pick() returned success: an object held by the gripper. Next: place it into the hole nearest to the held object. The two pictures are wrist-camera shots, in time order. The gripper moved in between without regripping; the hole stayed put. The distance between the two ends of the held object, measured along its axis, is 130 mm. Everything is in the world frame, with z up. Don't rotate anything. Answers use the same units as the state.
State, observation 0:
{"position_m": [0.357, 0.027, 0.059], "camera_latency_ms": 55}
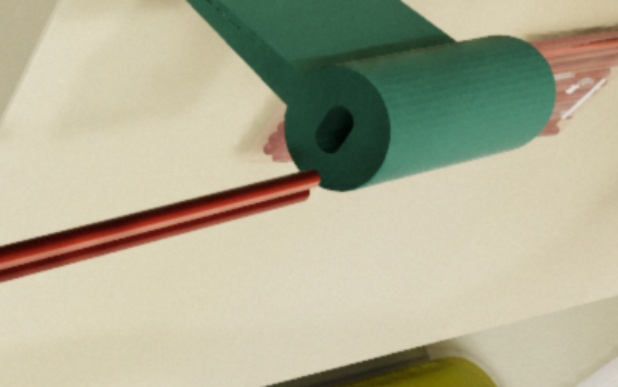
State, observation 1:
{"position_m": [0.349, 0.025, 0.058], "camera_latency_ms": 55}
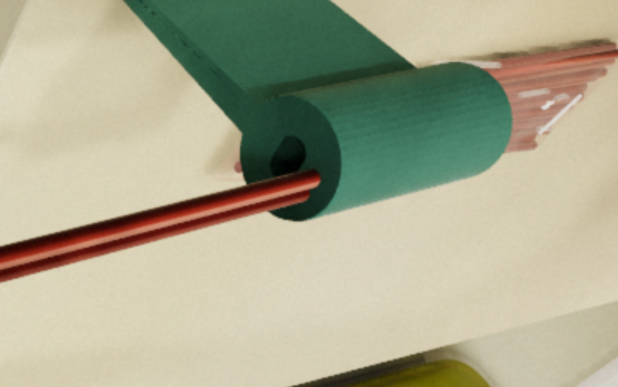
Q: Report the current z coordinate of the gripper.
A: 0.058
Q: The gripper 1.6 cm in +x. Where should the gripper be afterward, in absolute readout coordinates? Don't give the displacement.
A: [0.365, 0.025, 0.058]
